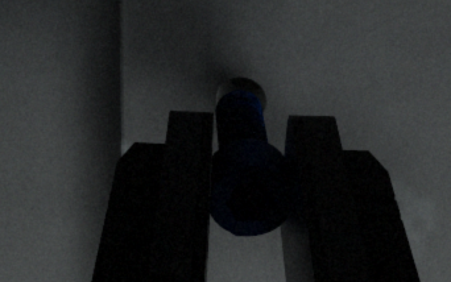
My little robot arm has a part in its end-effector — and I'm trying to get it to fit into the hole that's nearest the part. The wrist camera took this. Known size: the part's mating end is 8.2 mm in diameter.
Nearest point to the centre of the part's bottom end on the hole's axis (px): [238, 111]
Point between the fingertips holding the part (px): [249, 189]
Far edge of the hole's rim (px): [235, 121]
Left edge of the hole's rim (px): [216, 94]
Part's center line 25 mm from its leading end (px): [249, 190]
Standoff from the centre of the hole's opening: 4.7 mm
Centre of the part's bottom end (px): [238, 109]
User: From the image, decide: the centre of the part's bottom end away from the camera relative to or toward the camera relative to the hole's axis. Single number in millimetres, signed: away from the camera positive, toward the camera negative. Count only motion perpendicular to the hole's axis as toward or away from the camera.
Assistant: -0.4
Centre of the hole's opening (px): [241, 100]
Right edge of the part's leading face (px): [261, 113]
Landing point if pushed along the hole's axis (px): [241, 98]
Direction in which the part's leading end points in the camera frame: [-0.02, -0.45, 0.89]
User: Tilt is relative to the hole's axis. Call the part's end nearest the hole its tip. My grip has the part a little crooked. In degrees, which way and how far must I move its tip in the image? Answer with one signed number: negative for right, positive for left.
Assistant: -10°
